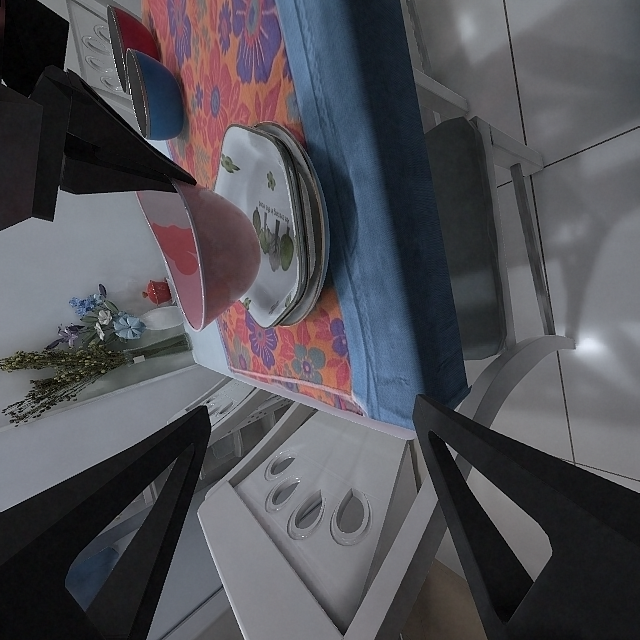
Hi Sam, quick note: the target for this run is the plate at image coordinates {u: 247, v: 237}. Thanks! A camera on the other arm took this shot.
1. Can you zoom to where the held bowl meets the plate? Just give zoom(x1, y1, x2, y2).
zoom(30, 0, 420, 390)
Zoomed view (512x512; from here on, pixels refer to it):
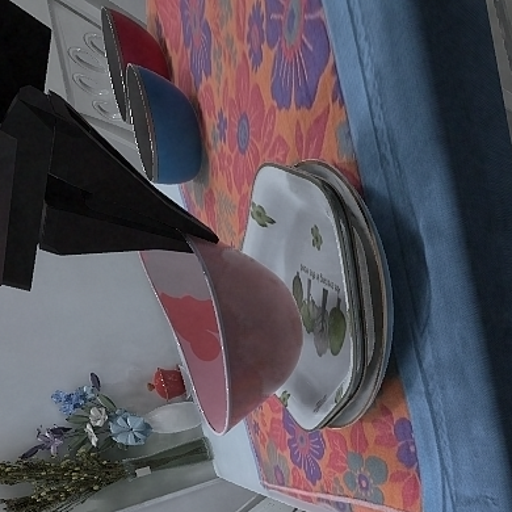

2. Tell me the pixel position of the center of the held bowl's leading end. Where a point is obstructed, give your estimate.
[283, 326]

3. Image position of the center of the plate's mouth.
[286, 311]

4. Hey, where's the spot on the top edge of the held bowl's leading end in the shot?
[275, 279]

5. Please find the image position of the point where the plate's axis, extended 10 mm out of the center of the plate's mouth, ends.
[274, 312]

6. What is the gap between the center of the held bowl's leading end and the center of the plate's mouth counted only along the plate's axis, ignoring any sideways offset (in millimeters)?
3.6 mm

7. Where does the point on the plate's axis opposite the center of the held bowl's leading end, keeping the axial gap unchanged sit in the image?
[281, 311]

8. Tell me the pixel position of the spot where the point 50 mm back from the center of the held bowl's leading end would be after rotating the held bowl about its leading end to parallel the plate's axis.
[217, 331]

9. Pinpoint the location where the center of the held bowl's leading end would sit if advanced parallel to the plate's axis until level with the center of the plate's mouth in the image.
[287, 325]

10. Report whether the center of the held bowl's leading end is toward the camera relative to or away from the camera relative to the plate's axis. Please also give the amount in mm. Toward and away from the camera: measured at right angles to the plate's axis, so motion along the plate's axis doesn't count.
Can't tell exactly from this view: somewhere between 7.0 mm toward and 4.0 mm away. A closer look or another angle would help.

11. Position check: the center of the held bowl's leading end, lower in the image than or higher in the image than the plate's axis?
Lower

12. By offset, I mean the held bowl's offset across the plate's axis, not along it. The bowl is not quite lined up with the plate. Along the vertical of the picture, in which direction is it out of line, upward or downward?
Downward

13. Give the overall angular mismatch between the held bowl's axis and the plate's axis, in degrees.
1°
